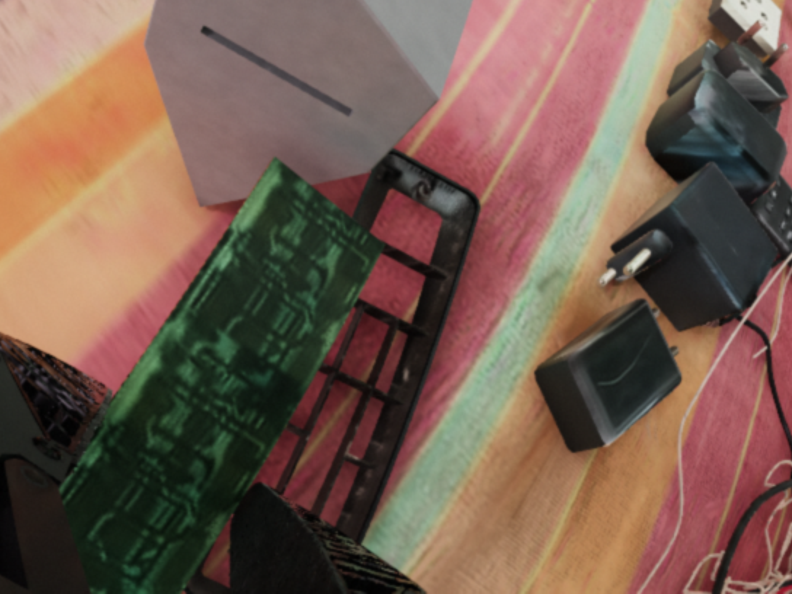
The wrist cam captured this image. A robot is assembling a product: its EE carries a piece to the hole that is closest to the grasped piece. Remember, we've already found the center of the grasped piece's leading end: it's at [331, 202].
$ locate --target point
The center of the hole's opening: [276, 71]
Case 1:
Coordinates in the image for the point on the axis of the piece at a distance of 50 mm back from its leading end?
[236, 360]
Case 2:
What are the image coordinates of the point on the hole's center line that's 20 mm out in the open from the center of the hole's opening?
[241, 132]
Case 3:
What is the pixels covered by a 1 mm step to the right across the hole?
4.1
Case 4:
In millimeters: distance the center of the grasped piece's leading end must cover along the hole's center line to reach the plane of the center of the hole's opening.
10.0 mm
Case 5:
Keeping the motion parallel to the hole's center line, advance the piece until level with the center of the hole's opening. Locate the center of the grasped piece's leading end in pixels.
[344, 173]
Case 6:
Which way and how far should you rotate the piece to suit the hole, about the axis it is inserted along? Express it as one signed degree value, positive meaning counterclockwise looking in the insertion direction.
+13°
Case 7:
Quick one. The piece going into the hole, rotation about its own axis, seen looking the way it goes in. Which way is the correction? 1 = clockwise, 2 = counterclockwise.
2
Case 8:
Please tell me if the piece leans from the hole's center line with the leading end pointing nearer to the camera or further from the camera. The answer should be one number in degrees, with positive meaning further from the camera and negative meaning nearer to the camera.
-3
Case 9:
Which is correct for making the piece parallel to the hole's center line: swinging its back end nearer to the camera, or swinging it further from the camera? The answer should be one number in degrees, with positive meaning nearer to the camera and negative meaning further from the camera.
3
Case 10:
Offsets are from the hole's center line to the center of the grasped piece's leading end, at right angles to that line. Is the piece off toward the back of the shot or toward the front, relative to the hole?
Toward the back
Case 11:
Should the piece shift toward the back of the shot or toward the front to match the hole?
Toward the front
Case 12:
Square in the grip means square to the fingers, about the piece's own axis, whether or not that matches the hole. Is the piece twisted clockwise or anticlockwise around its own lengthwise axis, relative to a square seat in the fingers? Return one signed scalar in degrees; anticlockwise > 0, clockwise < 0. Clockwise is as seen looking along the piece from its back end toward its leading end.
-9
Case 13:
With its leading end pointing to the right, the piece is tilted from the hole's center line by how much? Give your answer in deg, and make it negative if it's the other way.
4
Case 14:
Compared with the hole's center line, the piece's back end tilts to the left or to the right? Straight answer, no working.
Left
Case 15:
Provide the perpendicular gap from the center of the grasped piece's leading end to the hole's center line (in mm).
39.5 mm
